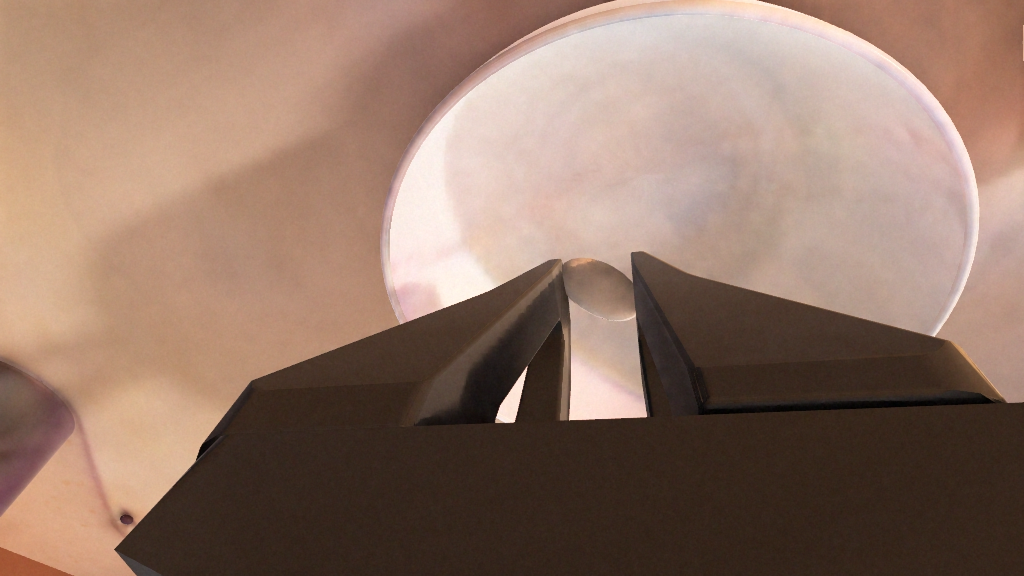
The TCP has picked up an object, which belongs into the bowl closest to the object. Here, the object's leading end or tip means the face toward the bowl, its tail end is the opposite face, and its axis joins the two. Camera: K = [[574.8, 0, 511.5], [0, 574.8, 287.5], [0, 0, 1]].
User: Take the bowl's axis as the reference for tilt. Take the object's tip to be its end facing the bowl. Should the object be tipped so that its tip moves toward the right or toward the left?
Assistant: Its tip should move toward the right.
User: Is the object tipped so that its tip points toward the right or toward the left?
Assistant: Its tip points toward the left.
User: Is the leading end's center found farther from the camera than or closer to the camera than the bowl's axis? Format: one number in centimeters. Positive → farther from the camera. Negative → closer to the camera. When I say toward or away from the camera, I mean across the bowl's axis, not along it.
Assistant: -0.6
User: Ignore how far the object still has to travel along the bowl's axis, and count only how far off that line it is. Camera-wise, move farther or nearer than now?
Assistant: Farther
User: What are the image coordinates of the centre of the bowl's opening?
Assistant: (649, 299)
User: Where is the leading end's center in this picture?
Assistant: (600, 287)
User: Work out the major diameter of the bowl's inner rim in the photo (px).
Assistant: 575
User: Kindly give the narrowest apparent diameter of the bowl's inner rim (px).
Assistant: 435
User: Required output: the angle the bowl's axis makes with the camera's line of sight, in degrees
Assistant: 41
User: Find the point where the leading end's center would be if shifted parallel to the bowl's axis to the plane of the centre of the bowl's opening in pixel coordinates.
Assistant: (600, 277)
